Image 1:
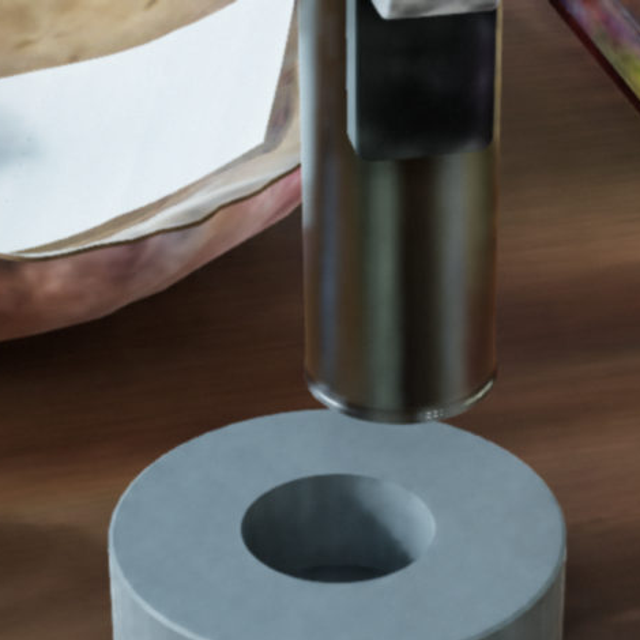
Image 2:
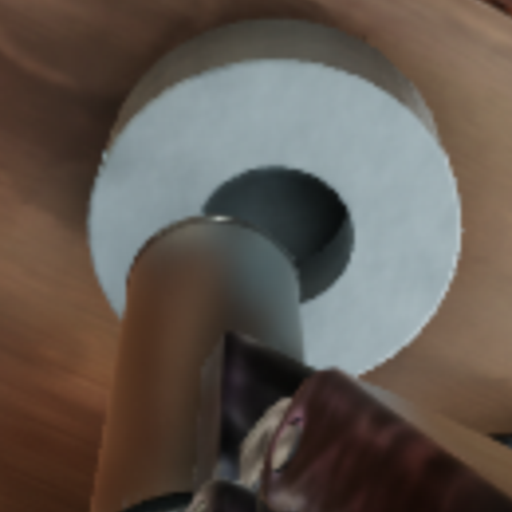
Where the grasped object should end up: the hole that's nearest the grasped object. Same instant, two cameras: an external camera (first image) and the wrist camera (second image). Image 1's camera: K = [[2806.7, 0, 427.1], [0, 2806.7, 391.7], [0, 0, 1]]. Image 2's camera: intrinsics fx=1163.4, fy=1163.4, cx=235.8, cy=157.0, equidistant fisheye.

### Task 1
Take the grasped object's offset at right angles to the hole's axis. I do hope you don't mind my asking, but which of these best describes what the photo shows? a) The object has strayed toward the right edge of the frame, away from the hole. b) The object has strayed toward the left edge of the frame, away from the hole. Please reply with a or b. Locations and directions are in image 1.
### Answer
a

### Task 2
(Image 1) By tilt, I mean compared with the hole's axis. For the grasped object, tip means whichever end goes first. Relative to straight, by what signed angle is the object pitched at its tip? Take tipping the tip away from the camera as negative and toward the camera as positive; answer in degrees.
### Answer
-2.0°

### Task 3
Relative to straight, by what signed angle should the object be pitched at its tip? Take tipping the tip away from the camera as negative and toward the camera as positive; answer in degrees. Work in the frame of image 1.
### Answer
+2.0°

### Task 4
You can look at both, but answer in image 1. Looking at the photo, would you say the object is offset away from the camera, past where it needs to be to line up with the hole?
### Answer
Yes

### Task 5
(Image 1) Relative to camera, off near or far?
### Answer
Far
